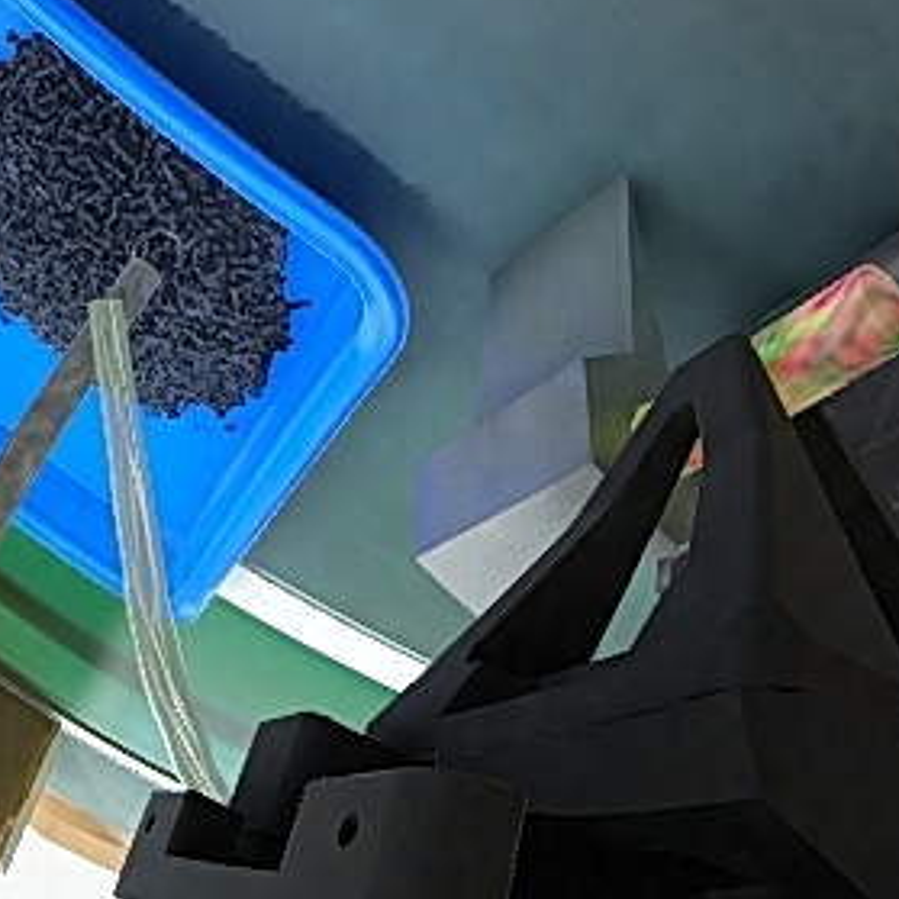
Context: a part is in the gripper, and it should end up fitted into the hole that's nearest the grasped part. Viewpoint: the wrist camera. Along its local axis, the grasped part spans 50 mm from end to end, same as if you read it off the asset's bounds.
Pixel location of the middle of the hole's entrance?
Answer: (663, 442)
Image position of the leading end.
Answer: (657, 444)
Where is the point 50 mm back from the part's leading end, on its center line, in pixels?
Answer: (894, 300)
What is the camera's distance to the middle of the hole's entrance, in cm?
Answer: 16.1 cm
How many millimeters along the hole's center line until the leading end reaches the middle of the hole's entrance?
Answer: 1.6 mm
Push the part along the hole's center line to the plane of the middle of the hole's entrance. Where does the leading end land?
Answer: (651, 448)
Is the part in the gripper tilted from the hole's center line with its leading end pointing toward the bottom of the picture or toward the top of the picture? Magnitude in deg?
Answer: 0.0°
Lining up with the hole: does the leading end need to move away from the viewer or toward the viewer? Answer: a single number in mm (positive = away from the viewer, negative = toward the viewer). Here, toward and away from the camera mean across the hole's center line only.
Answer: +4.4
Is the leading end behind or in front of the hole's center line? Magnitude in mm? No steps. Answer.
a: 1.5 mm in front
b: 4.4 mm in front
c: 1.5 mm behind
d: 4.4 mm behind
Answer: b
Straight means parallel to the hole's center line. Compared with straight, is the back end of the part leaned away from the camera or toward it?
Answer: Toward the camera
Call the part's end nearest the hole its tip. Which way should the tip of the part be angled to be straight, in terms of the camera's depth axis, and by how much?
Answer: Toward the camera, 4.1°
